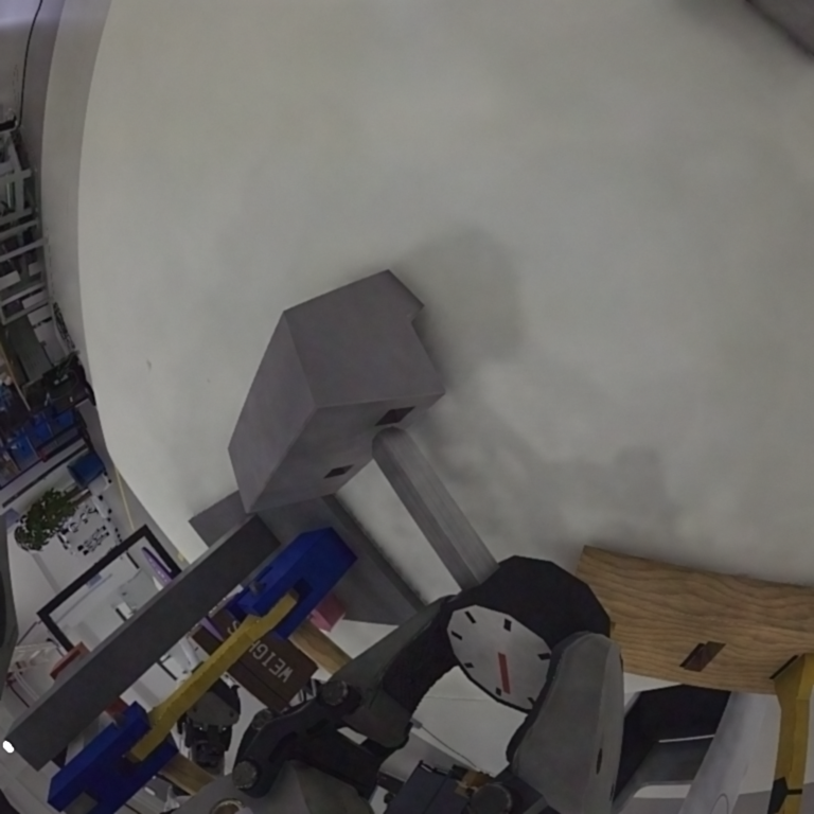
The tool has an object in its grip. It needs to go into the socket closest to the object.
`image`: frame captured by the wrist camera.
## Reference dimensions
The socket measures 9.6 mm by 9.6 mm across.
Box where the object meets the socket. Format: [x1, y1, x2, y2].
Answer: [290, 380, 470, 560]
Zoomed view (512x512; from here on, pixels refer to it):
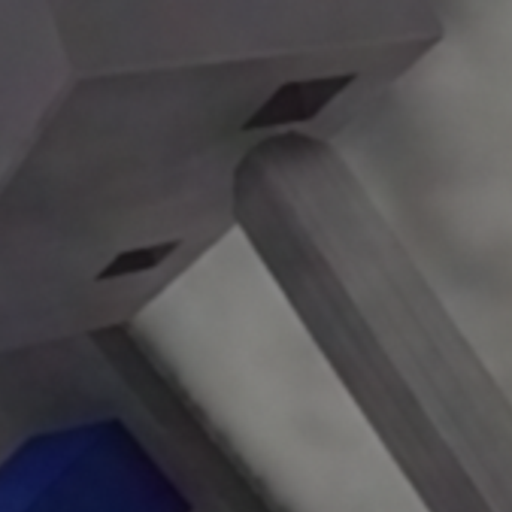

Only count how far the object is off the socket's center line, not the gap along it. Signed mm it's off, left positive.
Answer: 5.3 mm

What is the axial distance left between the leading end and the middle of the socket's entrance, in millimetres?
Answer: 2.9

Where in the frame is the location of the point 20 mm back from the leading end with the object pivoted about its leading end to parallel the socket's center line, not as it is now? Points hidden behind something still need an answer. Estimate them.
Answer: [340, 330]

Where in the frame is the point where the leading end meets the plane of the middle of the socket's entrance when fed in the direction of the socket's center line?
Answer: [250, 122]

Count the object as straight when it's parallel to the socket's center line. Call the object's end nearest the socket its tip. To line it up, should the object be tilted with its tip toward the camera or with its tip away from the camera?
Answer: Tilt it 2° with its tip away from the camera.

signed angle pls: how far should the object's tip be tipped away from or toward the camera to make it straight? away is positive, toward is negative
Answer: +2°

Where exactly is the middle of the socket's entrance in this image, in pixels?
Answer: [298, 102]

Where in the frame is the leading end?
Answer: [261, 148]

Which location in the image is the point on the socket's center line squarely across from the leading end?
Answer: [309, 127]

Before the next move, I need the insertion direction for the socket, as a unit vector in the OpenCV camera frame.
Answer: [-0.40, -0.86, 0.33]

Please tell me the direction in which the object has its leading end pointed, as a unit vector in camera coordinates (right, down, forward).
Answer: [-0.55, -0.79, 0.28]
